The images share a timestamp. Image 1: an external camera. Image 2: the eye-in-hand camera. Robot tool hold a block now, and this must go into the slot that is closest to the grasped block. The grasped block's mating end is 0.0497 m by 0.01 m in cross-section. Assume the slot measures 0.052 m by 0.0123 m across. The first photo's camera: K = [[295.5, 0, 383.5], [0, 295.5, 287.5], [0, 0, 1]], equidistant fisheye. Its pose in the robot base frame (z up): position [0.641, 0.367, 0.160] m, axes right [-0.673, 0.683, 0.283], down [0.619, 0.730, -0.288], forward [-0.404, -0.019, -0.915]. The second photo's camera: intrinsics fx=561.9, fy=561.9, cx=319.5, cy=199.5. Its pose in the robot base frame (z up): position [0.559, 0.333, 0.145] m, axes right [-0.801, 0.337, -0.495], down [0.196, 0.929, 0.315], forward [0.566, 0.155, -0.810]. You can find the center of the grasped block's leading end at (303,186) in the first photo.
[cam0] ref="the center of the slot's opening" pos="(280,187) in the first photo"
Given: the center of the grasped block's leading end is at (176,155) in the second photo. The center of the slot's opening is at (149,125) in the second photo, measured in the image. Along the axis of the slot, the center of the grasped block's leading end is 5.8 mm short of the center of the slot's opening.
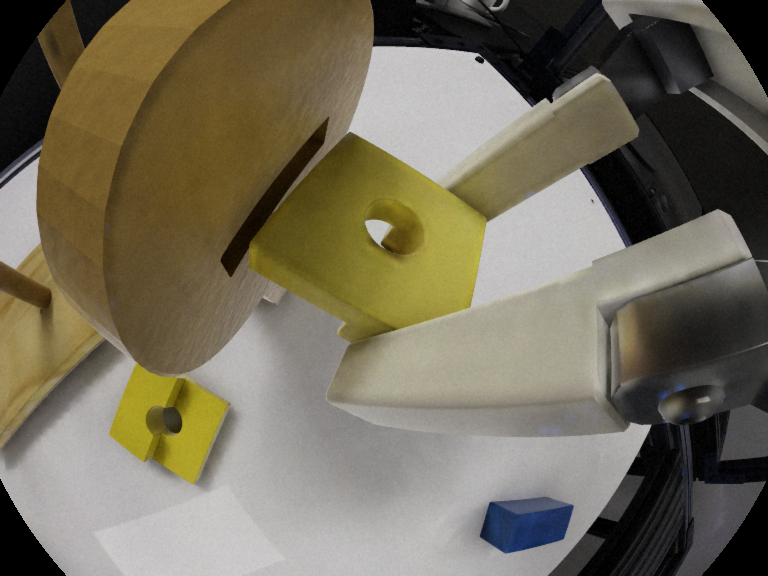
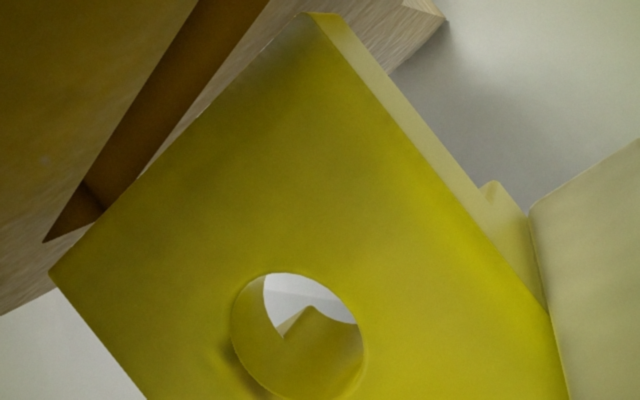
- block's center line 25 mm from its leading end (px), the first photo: (386,234)
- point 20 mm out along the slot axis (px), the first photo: (348,219)
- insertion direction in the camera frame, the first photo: [-0.89, -0.44, -0.14]
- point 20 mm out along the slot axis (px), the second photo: (247,251)
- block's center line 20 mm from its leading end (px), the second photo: (280,285)
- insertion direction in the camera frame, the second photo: [-0.62, -0.78, 0.07]
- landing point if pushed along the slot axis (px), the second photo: (147,117)
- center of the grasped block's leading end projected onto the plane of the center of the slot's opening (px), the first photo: (284,177)

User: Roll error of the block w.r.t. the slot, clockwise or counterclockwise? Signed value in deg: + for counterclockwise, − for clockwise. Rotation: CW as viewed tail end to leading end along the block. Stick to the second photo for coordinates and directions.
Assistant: -9

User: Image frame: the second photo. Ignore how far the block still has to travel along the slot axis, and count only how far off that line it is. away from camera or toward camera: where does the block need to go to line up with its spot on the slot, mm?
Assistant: away from camera, 3 mm

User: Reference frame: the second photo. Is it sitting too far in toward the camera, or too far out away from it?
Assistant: Too far in toward the camera

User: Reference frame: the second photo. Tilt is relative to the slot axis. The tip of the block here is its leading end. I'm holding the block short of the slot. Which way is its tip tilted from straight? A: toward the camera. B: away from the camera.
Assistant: A

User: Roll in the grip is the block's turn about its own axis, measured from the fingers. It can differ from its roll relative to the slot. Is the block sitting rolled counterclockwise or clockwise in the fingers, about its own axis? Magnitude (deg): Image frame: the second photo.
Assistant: 0°
